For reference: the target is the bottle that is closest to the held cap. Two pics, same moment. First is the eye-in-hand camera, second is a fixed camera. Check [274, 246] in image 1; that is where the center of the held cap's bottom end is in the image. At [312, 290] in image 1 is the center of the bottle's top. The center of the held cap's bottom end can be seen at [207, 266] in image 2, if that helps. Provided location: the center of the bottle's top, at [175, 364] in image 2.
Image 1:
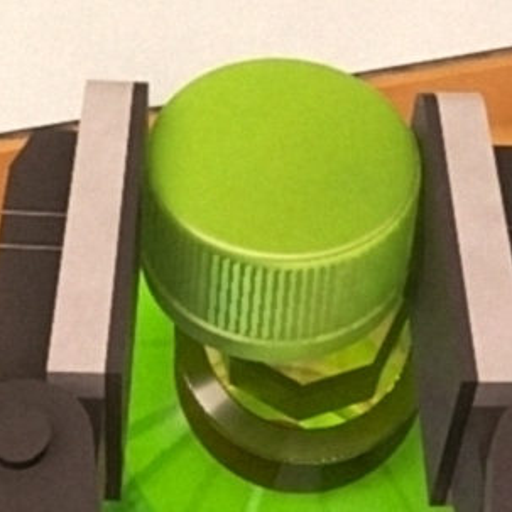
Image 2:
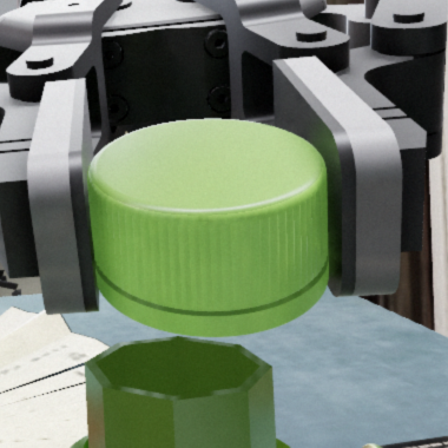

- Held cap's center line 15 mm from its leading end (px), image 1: [283, 155]
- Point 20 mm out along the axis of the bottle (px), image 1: [321, 233]
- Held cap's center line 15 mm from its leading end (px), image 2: [202, 163]
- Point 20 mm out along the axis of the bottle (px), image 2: [167, 216]
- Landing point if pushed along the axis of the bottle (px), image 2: [212, 365]
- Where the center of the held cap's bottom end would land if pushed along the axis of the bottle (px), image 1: [271, 283]
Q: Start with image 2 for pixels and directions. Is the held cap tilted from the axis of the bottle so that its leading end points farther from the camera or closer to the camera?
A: Farther
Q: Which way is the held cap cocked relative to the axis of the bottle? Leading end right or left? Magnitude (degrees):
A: Right, 0.4°
